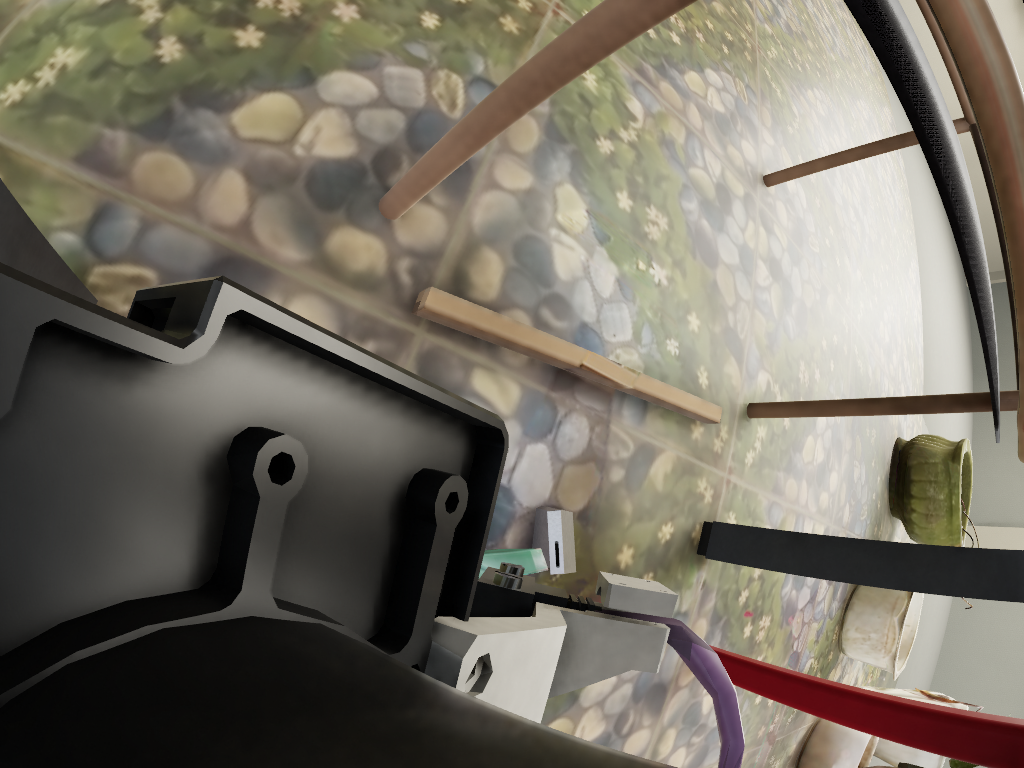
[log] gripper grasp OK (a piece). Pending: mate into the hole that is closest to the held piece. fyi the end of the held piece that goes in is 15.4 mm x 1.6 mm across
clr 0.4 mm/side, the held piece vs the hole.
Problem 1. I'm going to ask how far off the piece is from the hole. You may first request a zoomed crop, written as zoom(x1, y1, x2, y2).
zoom(500, 500, 600, 600)
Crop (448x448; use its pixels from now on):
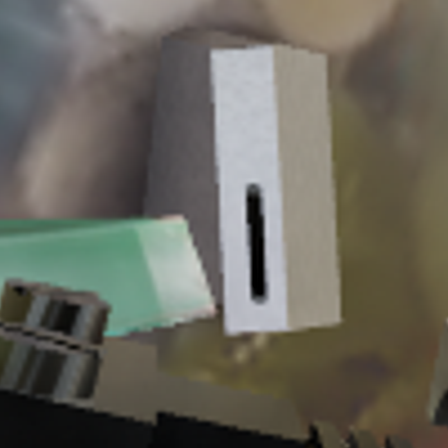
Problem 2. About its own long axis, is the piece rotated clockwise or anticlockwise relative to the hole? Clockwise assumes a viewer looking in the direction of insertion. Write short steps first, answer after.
Across its leading end, its midline runs from (180, 217) to (212, 316)
Matched to the hole, that would run from (193, 214) to (199, 318)
So it's rolled about 16° anticlockwise
Answer: Anticlockwise
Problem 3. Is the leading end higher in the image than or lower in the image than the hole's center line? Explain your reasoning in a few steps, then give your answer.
Leading end at (196, 266), hole at (256, 243)
Gap along the axis ≈ 30.1 mm
Pushed straight in, it lands at (261, 263)
Its miss has a component of 19.5 px toward the bottom of the picture
Scale that way ≈ 6.4 px/mm
Offset = 19.5 / 6.4 = 3.0 mm
Answer: Lower
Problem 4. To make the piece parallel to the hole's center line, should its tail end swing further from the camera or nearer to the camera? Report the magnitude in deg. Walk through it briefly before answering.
If it were straight, the piece would be seen about 19° from end-on
It's seen about 24° from end-on
Its tail end leans 24 - 19 = 5° further from the camera, so its leading end points nearer to the camera
Answer: Nearer, 5°
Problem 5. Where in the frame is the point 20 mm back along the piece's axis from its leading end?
(136, 271)
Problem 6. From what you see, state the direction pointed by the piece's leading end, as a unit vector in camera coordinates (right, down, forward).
[0.45, 0.27, 0.85]
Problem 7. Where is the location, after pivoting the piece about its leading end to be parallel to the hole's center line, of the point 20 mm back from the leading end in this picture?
(146, 268)
